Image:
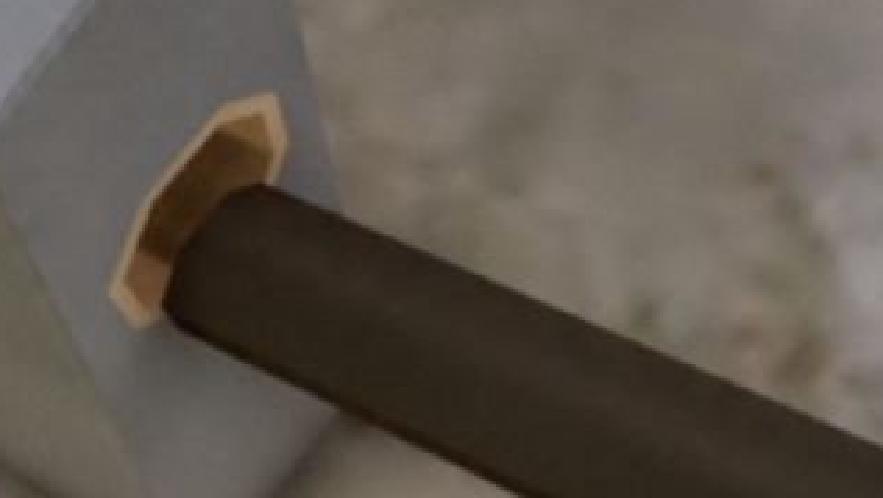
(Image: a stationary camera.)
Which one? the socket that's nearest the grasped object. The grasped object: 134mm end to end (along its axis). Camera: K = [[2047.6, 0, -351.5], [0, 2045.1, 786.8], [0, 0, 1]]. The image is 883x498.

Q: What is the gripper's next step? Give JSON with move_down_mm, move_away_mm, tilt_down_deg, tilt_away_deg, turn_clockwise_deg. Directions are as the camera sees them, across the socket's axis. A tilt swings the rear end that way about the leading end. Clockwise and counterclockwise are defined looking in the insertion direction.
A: {"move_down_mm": -1.9, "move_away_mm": -4.6, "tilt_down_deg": 2, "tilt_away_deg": 3, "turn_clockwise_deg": 0}
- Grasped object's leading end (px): x=216, y=259
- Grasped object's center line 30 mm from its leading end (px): x=617, y=443
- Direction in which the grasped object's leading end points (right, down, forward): [-0.65, -0.51, 0.55]
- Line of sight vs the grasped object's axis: 62°
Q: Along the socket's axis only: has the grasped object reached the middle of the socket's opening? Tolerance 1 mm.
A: Yes
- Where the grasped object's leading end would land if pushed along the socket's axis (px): x=211, y=257
